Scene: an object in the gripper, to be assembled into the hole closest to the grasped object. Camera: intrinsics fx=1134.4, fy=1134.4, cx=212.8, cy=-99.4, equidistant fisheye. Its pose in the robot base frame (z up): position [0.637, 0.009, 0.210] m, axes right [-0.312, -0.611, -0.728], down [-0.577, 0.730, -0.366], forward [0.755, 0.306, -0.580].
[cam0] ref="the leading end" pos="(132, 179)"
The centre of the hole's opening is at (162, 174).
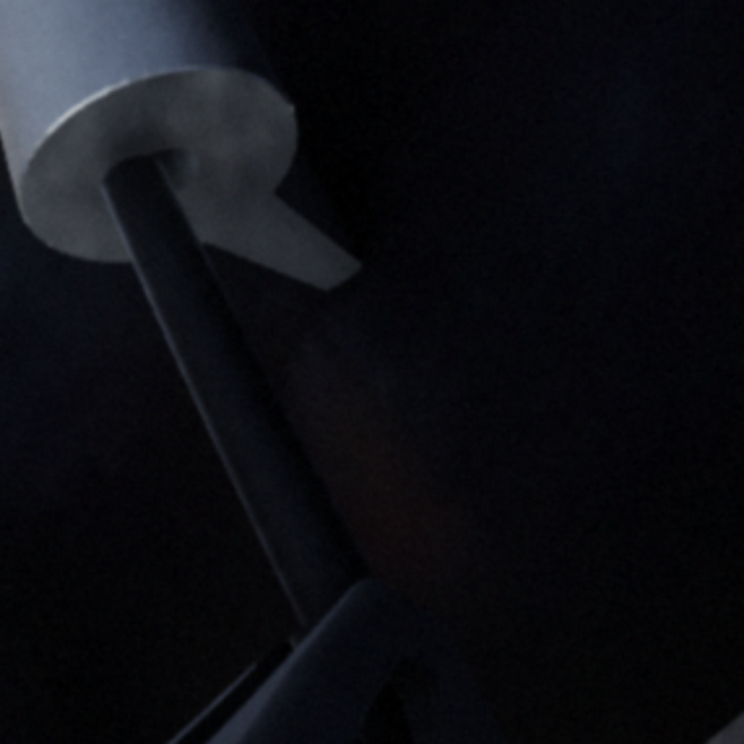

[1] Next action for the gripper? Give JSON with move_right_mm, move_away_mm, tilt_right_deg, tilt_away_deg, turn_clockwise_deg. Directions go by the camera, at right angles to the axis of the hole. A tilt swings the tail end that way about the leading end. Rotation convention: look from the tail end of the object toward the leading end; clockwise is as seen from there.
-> {"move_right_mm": 5.7, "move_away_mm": 8.9, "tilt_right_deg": -4, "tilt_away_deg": 3, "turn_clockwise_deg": 0}
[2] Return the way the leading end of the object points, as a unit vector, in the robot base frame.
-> [1.00, 0.08, 0.01]
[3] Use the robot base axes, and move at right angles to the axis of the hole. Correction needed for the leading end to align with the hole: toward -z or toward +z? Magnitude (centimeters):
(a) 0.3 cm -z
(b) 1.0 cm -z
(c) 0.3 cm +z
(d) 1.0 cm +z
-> b
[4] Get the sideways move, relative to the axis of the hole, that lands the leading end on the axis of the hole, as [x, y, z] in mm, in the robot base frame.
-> [0.0, 1.3, -10.5]
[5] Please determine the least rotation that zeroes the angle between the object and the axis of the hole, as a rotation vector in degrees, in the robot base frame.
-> [0, 0, -4]
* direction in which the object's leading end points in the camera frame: [-0.36, -0.52, 0.77]
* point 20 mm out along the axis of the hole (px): (193, 254)
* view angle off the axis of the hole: 52.5°
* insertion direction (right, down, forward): [-0.31, -0.58, 0.76]
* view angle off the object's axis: 49.7°
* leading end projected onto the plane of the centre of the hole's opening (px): (124, 157)
